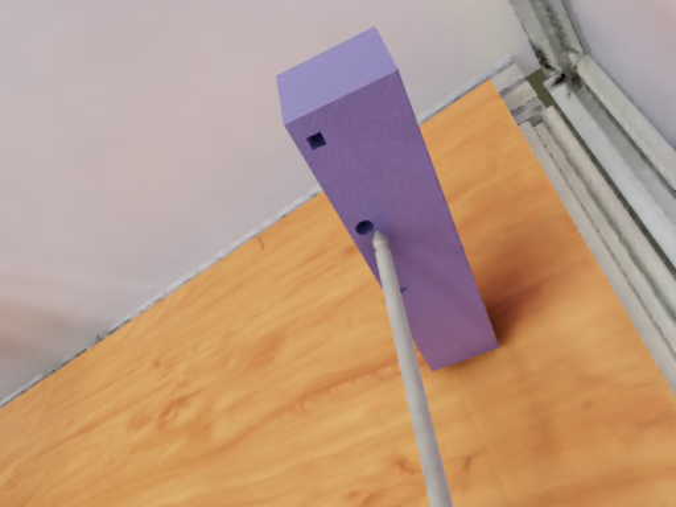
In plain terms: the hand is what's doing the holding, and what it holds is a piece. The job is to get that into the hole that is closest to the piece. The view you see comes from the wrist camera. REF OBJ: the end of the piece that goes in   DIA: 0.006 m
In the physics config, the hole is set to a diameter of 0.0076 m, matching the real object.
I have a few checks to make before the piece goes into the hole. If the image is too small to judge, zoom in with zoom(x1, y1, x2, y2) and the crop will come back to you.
zoom(310, 170, 450, 310)
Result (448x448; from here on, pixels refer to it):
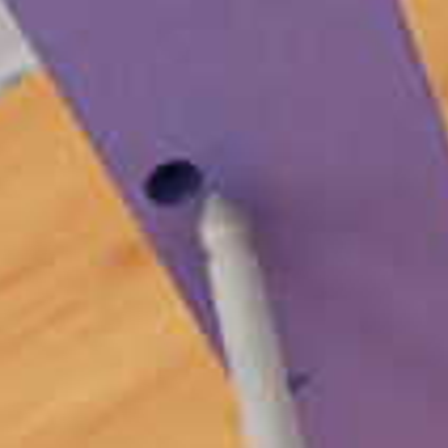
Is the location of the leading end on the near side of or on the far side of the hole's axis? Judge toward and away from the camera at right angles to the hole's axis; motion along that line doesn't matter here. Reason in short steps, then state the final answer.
Leading end at [217, 198], hole at [174, 183]
Gap along the axis ≈ 0.2 mm
Pushed straight in, it lands at [216, 197]
Its miss has a component of 25.2 px to the far side
Scale that way ≈ 5.68 px/mm
Offset = 25.2 / 5.68 = 4.4 mm
Answer: far side
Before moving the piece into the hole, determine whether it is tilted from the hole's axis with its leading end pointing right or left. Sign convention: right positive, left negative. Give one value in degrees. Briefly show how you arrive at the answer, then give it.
Leading end at [217, 198]
30 mm back along its center line: [259, 378]
If it were straight, that would be at [271, 372]
The difference has a component of 13.3 px left
At about 8.71 px/mm, that's 13.3 / 8.71 = 1.5 mm
Its tail end leans asin(1.5 / 30) = 3° that way, so its leading end points right
Answer: +3
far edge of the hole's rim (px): [180, 204]
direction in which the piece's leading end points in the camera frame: [-0.11, -0.72, 0.68]
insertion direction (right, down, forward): [-0.15, -0.70, 0.70]
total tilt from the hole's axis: 3°
